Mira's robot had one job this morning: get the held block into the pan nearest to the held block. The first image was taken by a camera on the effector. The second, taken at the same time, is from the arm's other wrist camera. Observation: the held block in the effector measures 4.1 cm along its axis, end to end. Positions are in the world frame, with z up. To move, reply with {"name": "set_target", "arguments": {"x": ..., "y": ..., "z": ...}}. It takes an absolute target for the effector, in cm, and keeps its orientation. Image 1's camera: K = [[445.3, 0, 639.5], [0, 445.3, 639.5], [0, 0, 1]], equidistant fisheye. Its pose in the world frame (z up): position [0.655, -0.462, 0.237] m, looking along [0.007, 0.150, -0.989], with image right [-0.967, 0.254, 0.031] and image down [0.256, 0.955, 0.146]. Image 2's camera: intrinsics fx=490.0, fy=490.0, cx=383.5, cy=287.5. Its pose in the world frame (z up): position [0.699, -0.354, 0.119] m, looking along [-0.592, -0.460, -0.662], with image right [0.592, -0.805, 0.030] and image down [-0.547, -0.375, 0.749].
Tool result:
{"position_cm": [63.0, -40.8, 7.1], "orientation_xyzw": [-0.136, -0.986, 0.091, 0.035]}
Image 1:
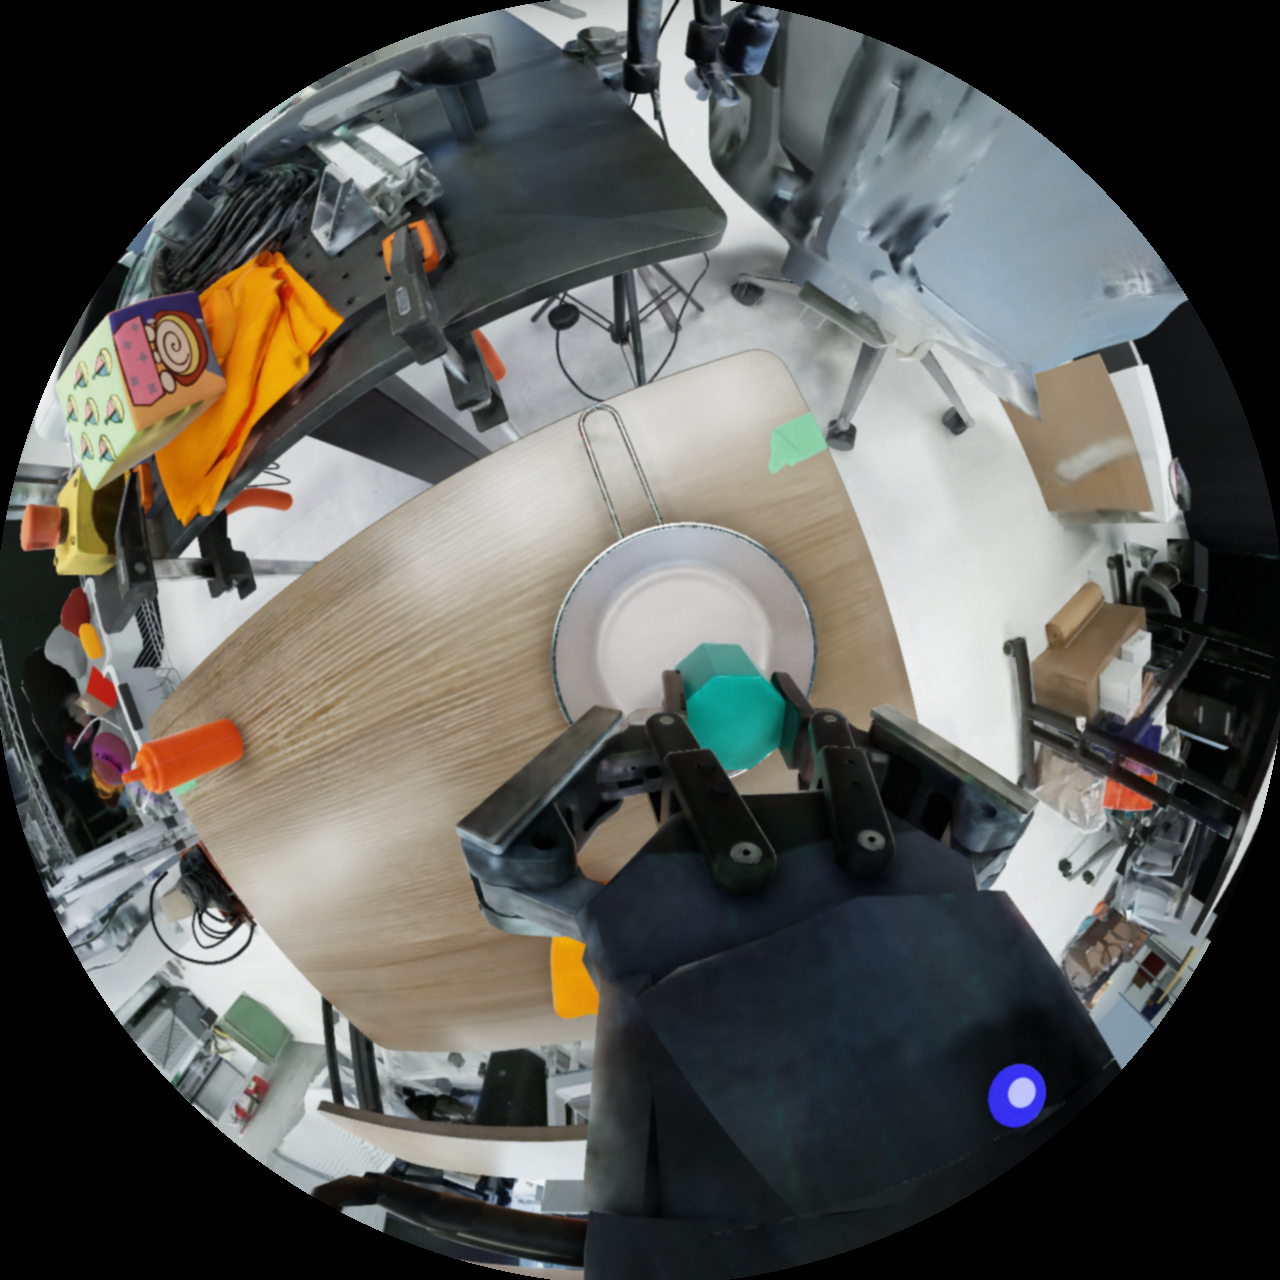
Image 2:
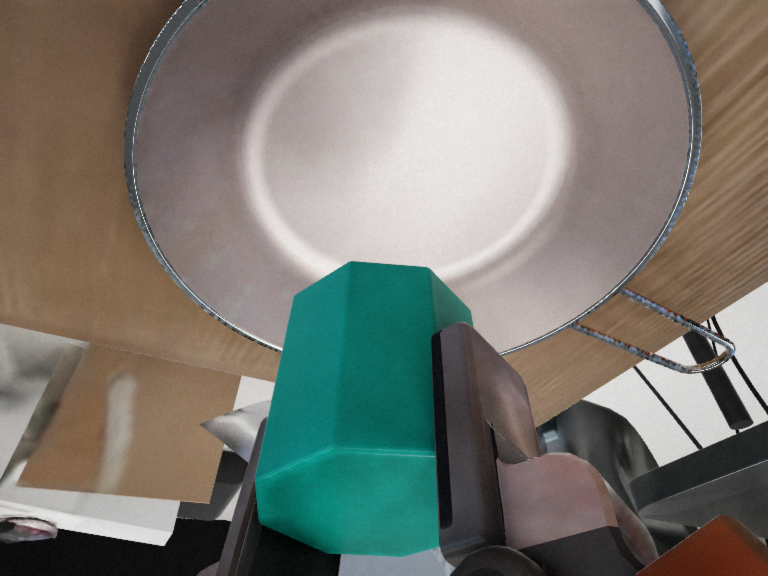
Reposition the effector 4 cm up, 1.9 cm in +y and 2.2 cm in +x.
{"name": "set_target", "arguments": {"x": 65.2, "y": -38.9, "z": 11.1}}
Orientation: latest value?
[-0.136, -0.986, 0.091, 0.035]
